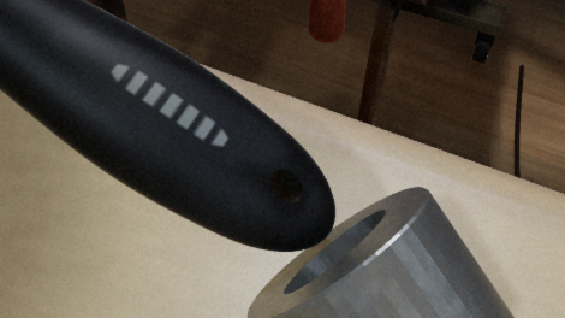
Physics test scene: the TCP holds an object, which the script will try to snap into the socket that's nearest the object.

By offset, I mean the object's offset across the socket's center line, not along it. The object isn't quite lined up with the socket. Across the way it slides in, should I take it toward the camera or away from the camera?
toward
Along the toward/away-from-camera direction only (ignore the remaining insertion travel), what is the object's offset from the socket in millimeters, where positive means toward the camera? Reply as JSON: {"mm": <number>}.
{"mm": -9.3}
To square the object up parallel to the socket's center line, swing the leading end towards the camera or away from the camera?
Towards
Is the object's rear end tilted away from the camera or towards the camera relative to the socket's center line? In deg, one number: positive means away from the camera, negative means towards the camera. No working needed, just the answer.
-2
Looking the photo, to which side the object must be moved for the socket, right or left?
Left
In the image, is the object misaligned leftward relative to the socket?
No
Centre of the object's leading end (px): [330, 231]
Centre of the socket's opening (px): [336, 250]
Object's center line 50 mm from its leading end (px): [125, 98]
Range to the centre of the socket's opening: 14.5 cm
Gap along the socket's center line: 2.1 mm
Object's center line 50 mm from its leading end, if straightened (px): [189, 35]
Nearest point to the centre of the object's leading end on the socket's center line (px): [330, 241]
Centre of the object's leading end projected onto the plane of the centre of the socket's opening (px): [336, 239]
